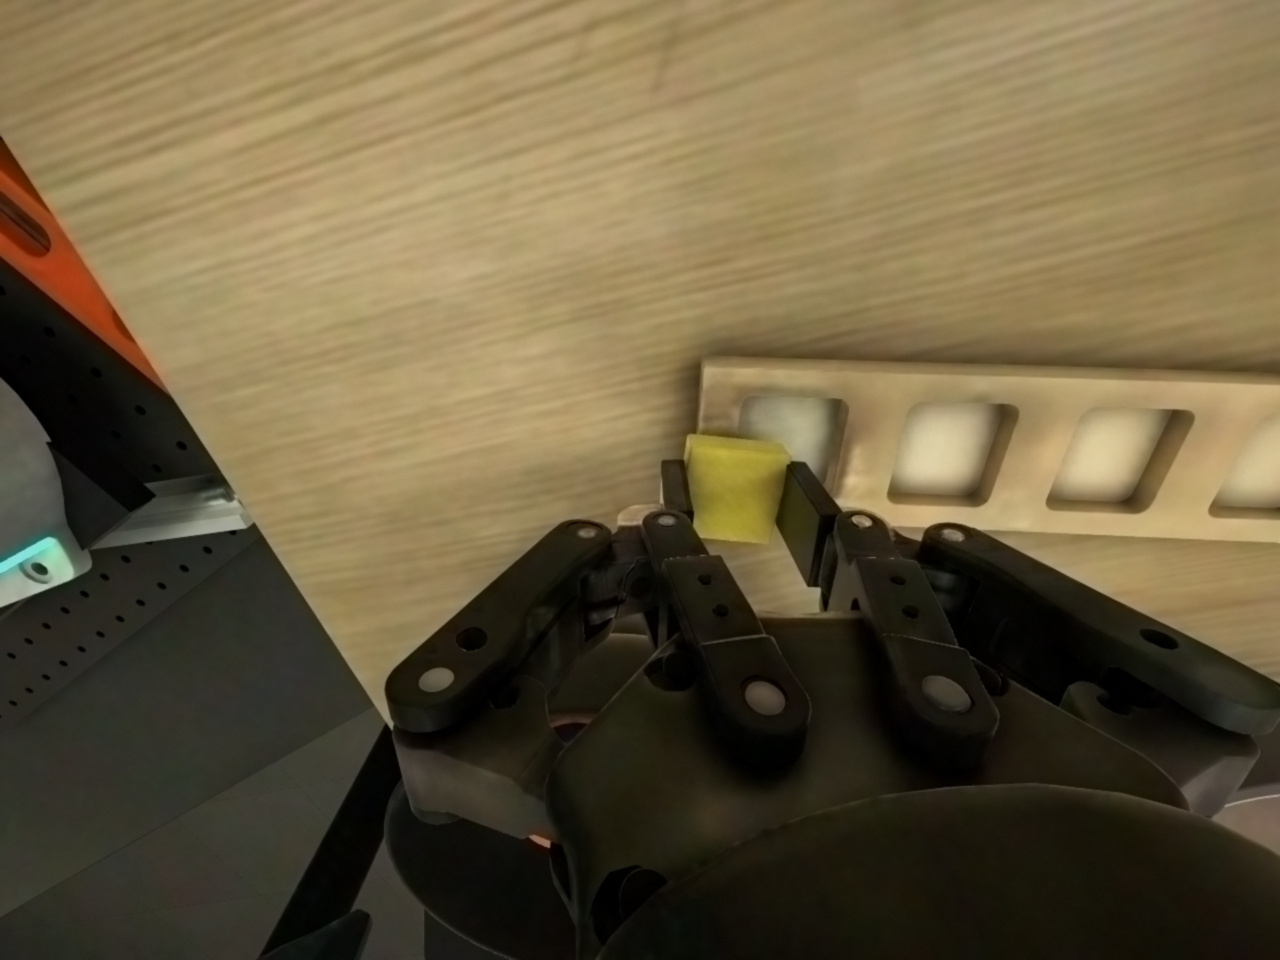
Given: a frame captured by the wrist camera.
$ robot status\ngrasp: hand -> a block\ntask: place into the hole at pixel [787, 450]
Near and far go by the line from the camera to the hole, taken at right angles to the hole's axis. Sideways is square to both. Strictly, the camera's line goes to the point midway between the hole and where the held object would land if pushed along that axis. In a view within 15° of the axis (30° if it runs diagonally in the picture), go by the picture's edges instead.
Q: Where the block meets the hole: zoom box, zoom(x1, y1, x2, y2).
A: zoom(490, 230, 930, 670)
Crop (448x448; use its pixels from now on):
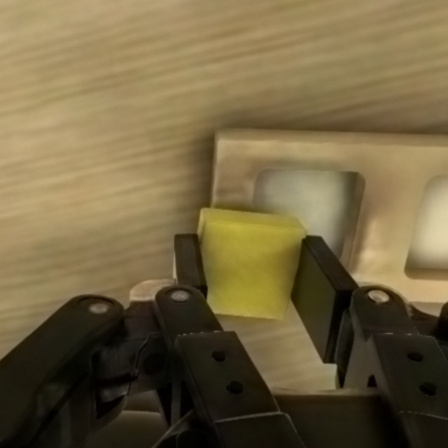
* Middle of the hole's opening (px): x=303, y=224
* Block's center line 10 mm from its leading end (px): x=246, y=271
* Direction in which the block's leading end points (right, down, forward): [-0.02, -0.44, 0.90]
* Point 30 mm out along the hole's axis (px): x=323, y=270
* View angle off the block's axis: 28.0°
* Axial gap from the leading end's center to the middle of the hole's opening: 7 mm
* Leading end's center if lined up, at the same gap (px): x=307, y=233
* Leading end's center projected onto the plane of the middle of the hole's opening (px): x=239, y=247

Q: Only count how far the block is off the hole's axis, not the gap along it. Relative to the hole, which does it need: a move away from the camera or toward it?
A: toward

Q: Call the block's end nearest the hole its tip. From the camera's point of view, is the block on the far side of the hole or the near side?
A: The far side

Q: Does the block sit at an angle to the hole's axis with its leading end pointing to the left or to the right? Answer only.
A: Left

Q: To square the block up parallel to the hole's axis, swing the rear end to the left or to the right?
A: Left

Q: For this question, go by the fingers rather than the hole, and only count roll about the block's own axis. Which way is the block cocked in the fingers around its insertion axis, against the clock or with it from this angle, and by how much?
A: With the clock, 5.9°

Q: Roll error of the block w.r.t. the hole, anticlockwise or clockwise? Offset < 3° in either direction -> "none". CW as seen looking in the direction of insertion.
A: Clockwise

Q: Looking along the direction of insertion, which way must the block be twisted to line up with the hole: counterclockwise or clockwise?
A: counterclockwise
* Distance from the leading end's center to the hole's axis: 21 mm
